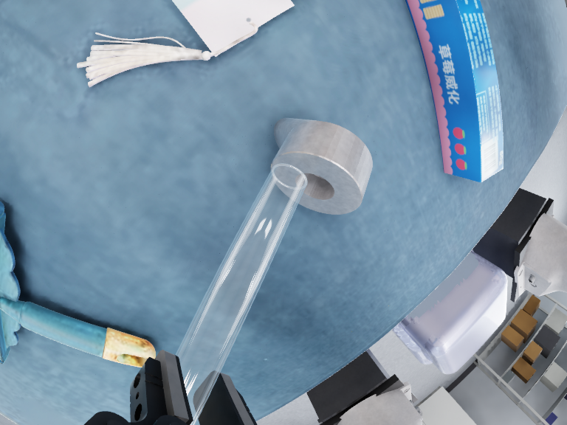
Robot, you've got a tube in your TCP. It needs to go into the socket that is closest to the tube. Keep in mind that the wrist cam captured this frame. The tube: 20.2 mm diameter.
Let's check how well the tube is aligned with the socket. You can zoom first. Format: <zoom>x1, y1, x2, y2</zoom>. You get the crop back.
<zoom>190, 120, 410, 340</zoom>
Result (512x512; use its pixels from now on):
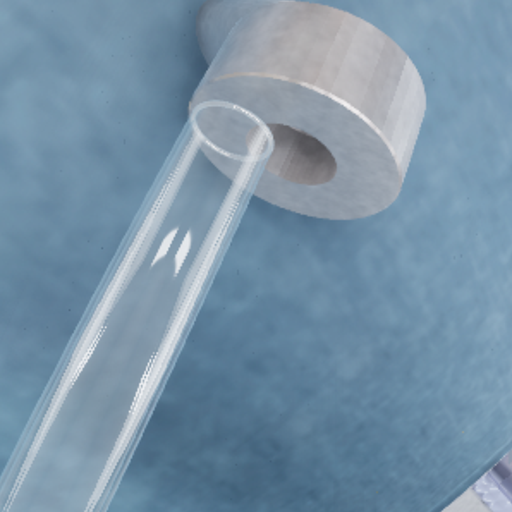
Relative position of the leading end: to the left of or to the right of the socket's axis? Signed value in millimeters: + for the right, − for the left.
-14.7
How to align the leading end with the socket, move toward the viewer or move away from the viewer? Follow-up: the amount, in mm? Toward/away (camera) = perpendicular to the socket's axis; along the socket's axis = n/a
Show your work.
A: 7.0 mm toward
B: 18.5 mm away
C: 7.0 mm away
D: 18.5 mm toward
Leading end at [232, 130], socket at [290, 155]
Gap along the axis ≈ 5.0 mm
Pushed straight in, it lands at [241, 113]
Its miss has a component of 16.0 px toward the viewer
Scale that way ≈ 2.3 px/mm
Offset = 16.0 / 2.3 = 7.0 mm
Answer: C
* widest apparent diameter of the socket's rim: 97 px
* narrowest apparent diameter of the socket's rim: 52 px
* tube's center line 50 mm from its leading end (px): [135, 325]
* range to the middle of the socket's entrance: 15.4 cm
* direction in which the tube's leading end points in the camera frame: [0.39, -0.81, 0.44]
